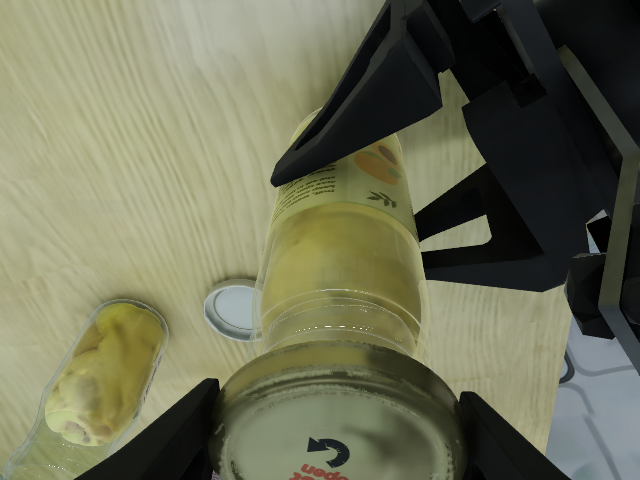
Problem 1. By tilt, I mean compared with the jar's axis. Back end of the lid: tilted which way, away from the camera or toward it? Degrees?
Toward the camera, 7°
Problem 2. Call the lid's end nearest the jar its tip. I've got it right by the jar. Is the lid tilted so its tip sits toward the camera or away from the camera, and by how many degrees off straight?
Tip away from the camera, 7°
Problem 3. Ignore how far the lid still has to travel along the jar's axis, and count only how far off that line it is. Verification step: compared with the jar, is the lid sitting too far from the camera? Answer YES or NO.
NO
